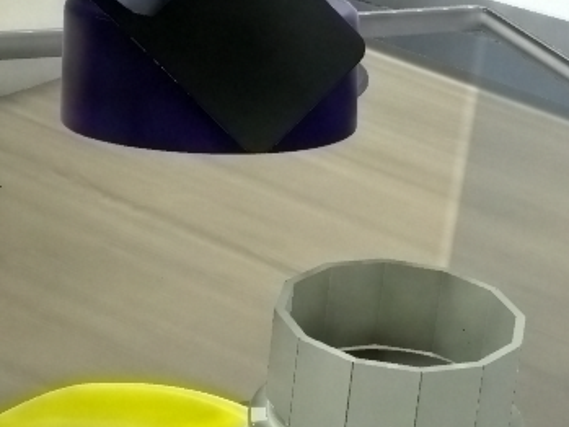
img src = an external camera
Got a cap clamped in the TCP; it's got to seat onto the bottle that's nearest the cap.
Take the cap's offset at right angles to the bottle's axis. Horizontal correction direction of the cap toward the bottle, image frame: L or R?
R
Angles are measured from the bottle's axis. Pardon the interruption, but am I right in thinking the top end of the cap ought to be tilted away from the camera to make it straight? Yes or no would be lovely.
No
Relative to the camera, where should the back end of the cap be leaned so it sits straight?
Toward the camera
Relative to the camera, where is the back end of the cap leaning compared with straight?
Away from the camera
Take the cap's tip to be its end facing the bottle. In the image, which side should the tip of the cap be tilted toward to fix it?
Left
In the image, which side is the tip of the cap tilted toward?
Right
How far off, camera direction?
9.6 mm too far from the camera.
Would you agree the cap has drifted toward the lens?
No
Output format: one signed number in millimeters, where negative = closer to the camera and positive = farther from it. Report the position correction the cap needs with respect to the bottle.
-9.6
